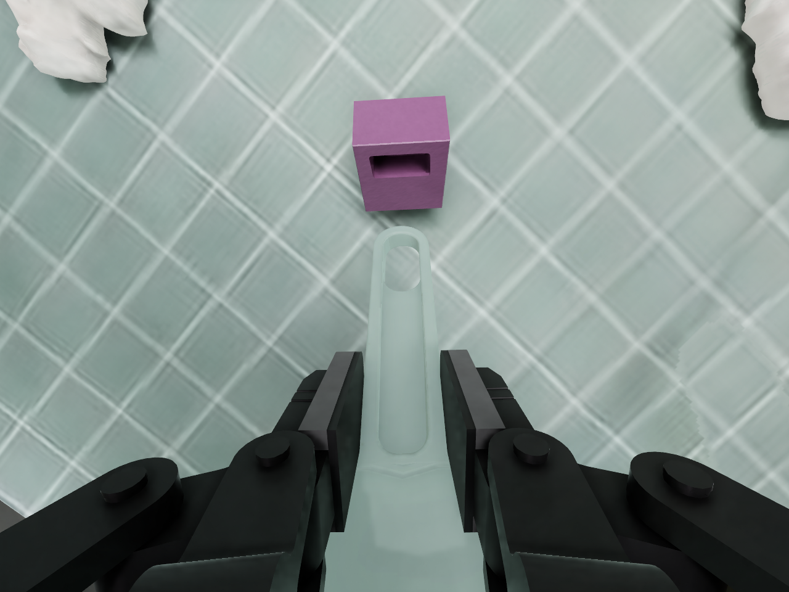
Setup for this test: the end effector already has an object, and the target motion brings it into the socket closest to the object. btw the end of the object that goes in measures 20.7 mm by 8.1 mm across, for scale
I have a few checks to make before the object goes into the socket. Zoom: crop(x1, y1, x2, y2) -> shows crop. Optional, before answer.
crop(330, 50, 650, 370)
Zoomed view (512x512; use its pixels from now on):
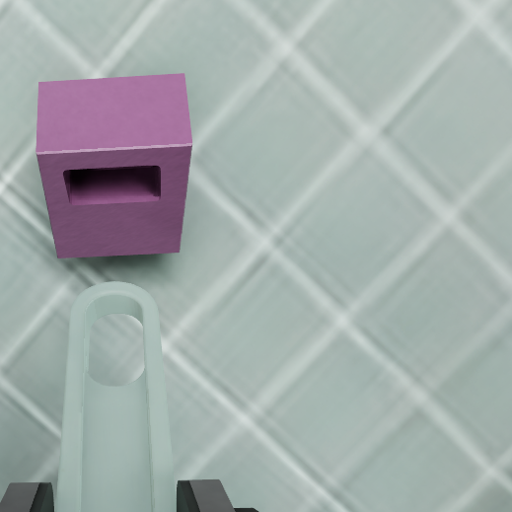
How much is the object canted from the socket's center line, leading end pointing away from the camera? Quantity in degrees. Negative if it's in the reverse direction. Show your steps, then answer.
If it were straight, the object would be seen about 56° from end-on
It's seen about 46° from end-on
Its back end leans 56 - 46 = 10° nearer to the camera, so its leading end points further from the camera
Answer: 10
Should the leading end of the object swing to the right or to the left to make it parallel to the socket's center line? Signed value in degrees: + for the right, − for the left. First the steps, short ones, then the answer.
Leading end at x=116, y=291
30 mm back along its center line: x=116, y=393
If it were straight, that would be at x=119, y=405
The difference has a component of 3.0 px to the left
At about 4.62 px/mm, that's 3.0 / 4.62 = 0.6 mm
Its back end leans asin(0.6 / 30) = 1° that way, so its leading end points to the right
Answer: -1
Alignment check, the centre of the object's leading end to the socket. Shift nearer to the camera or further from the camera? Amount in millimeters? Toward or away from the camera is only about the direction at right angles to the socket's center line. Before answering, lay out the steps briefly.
Leading end at x=116, y=291, socket at x=113, y=186
Gap along the axis ≈ 30.6 mm
Pushed straight in, it lands at x=112, y=193
Its miss has a component of 7.4 px further from the camera
Scale that way ≈ 2.81 px/mm
Offset = 7.4 / 2.81 = 2.6 mm
Answer: 2.6 mm nearer
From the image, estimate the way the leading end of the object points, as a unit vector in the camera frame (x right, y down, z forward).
[0.01, -0.83, 0.56]
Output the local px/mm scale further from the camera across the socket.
2.9
